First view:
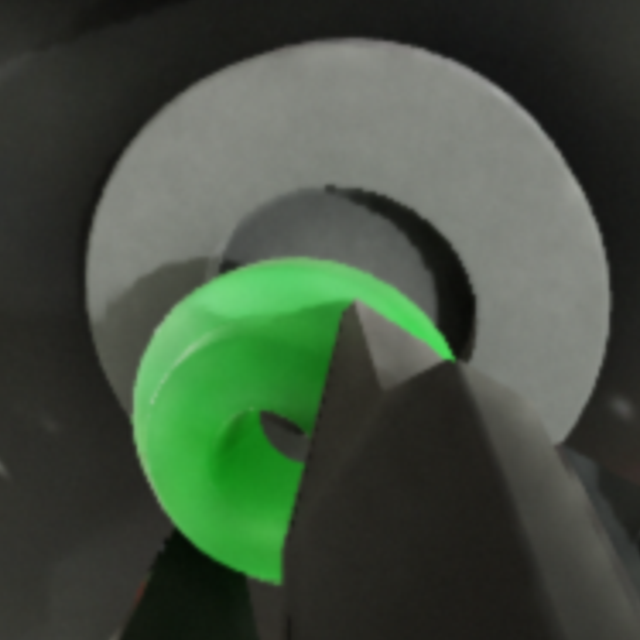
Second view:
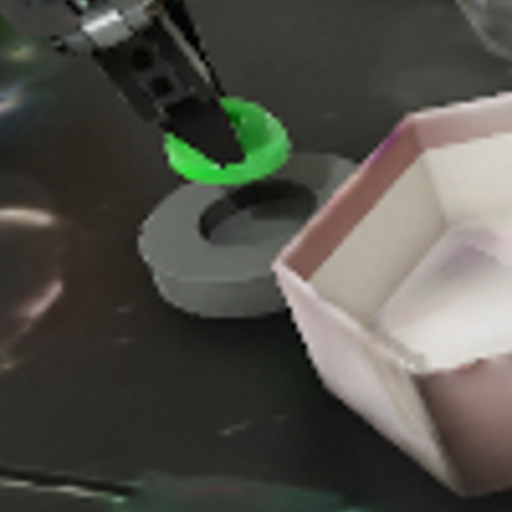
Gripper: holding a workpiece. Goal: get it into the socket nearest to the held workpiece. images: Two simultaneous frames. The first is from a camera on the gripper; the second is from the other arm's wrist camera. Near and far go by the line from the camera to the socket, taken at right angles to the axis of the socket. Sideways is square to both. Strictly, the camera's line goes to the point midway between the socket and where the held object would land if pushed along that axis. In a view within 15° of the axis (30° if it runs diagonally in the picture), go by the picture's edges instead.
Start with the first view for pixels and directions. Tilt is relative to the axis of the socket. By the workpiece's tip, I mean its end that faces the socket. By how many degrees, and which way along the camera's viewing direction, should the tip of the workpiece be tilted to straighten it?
7° toward the camera
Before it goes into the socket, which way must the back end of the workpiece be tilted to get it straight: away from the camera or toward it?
The back end must be tilted 7° away from the camera.
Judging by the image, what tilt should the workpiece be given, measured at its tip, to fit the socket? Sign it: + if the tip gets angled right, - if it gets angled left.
-9°
